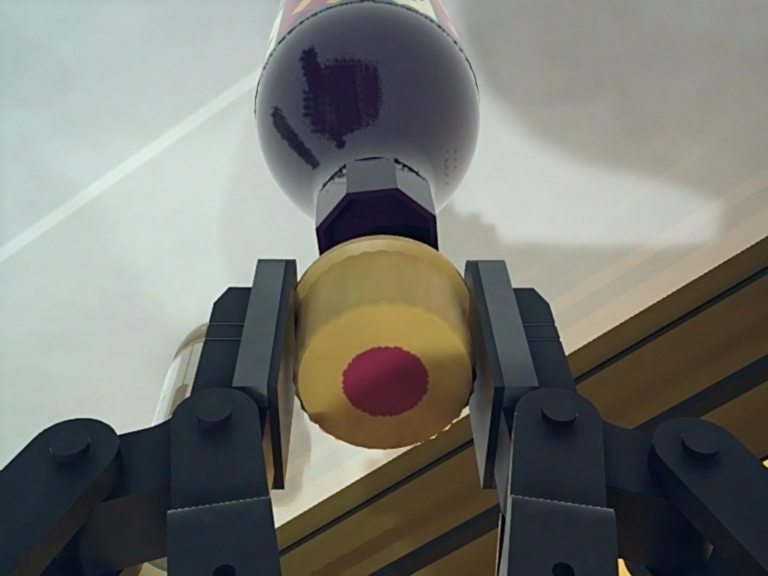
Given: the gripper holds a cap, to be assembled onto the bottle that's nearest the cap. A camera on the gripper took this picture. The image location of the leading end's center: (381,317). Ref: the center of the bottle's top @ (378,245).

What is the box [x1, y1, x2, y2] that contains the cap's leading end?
[290, 235, 471, 390]

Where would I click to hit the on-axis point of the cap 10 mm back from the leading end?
(383,347)

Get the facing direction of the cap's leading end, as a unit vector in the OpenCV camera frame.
[-0.04, -0.50, 0.87]

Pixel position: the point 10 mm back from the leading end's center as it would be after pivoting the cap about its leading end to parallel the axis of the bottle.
(383,348)

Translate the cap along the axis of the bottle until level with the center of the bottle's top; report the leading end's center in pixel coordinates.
(377,256)

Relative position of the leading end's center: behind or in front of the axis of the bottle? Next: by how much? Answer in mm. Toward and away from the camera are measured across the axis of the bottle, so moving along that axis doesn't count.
2 mm behind

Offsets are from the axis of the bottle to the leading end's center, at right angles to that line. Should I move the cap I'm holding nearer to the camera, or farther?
I should move it nearer.
